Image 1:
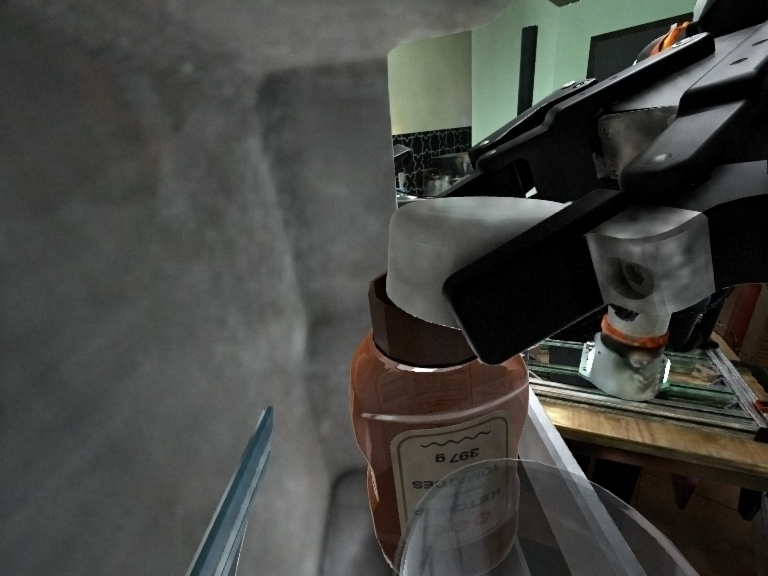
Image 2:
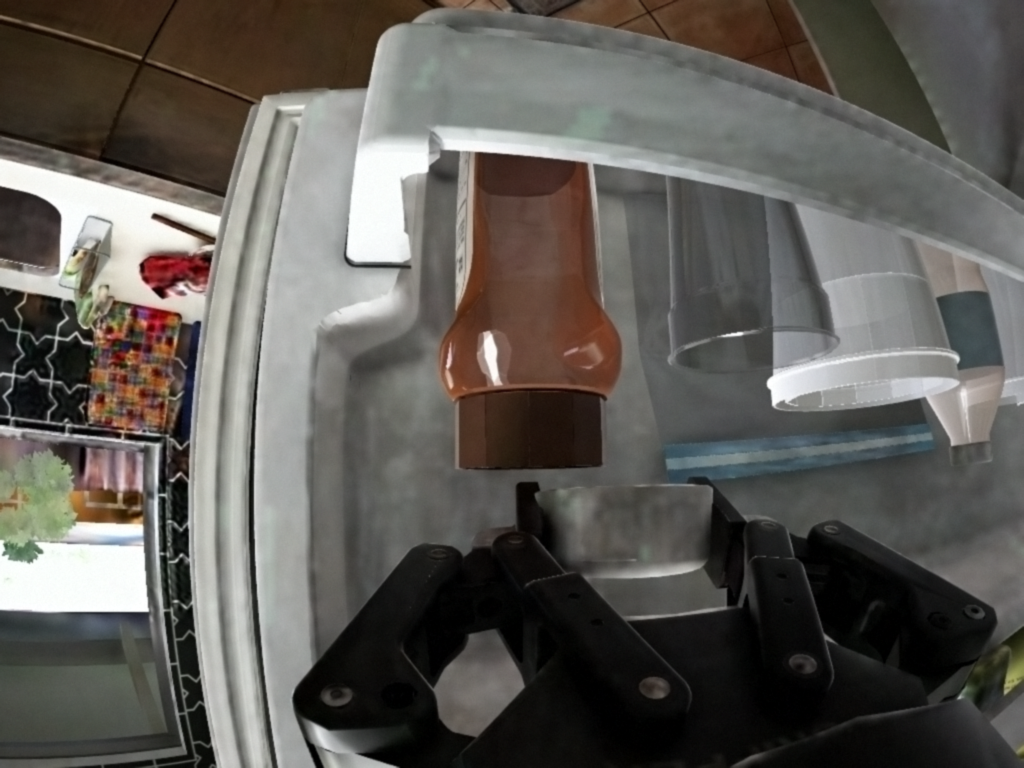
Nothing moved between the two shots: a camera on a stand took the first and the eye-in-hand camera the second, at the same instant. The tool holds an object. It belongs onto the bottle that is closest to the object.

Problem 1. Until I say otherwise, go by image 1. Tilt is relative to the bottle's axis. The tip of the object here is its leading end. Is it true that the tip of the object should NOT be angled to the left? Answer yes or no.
yes
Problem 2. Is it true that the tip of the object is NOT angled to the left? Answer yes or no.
no
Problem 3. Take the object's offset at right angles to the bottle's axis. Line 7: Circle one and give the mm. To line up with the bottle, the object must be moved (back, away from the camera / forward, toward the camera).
Back, away from the camera, 24 mm
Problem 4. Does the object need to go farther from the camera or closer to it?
Farther from the camera, by 24 mm.
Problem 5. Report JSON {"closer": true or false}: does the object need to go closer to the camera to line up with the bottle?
{"closer": false}
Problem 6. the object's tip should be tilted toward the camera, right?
no
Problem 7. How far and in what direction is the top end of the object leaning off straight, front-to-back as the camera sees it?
3.2° away from the camera
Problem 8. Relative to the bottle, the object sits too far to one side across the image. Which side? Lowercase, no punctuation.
right
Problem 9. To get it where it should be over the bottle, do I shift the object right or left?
left
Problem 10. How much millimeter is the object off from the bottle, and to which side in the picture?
15 mm to the right
